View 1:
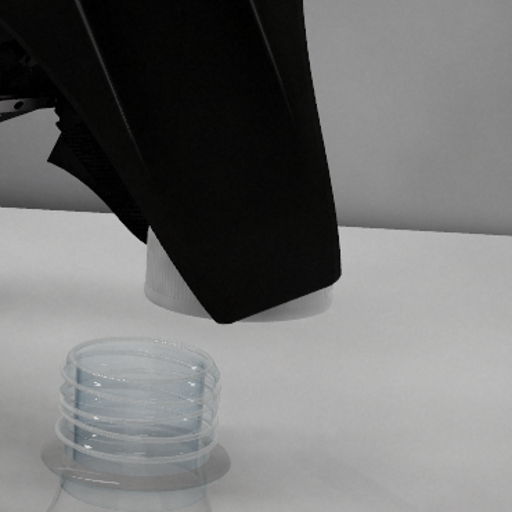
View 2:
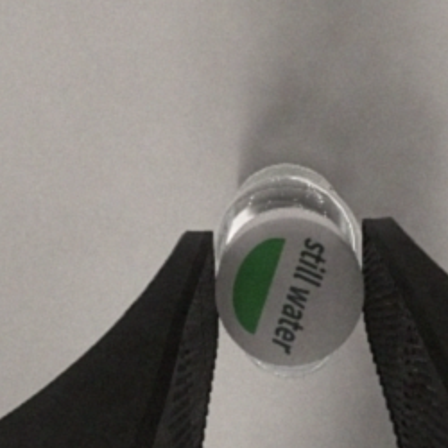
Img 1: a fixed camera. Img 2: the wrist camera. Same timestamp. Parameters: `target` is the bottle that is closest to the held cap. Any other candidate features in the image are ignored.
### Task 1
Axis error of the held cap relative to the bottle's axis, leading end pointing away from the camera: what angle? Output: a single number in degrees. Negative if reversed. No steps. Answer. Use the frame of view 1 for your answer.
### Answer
0
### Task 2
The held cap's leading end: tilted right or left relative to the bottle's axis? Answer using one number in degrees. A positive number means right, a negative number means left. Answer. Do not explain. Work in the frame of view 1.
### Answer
1
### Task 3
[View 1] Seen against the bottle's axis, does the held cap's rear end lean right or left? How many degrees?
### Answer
left, 1°
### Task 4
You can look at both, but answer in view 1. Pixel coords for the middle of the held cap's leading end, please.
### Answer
(238, 296)
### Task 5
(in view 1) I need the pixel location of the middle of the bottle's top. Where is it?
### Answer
(141, 356)
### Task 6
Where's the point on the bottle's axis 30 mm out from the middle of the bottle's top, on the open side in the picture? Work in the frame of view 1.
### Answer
(152, 181)
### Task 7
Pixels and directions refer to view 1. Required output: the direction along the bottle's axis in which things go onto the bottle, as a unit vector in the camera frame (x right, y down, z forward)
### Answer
[-0.06, 0.96, 0.26]
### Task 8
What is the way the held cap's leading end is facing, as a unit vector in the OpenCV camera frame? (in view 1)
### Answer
[-0.03, 0.97, 0.26]
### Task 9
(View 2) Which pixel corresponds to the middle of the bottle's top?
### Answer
(290, 327)
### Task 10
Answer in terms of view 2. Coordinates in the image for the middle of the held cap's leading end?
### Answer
(289, 276)
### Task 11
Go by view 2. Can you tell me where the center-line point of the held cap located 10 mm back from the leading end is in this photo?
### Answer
(289, 290)
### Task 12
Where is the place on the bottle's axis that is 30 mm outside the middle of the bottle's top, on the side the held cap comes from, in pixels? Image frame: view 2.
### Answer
(293, 381)
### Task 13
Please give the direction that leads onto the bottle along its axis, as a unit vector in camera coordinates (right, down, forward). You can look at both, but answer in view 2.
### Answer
[-0.01, 0.01, 1.00]
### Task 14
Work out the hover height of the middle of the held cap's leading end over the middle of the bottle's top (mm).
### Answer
11.6 mm
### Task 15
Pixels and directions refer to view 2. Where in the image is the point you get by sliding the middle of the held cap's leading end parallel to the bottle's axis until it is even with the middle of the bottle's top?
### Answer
(288, 264)
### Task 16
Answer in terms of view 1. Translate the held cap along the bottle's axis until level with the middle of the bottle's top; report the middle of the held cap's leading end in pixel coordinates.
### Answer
(233, 362)
